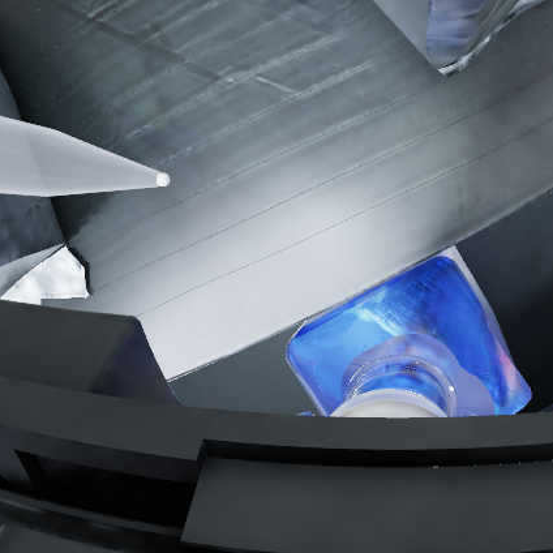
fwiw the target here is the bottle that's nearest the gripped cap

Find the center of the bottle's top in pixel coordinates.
(392, 436)

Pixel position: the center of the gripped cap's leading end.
(388, 458)

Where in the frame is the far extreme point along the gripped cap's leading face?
(377, 524)

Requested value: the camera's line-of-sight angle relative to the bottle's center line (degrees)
26

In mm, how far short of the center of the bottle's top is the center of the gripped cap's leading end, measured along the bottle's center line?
14.3 mm

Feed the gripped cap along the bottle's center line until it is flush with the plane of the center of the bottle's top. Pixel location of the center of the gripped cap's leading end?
(391, 437)

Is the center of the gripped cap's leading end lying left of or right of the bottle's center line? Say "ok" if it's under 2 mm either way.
ok

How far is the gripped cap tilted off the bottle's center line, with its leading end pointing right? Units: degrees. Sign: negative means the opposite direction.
-2

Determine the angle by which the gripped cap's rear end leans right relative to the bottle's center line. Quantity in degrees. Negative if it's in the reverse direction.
2

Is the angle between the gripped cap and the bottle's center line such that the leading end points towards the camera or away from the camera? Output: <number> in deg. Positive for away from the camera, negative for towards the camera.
17

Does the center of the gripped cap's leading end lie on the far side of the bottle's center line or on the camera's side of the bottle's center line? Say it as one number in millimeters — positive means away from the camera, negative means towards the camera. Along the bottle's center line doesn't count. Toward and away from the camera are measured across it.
0.2
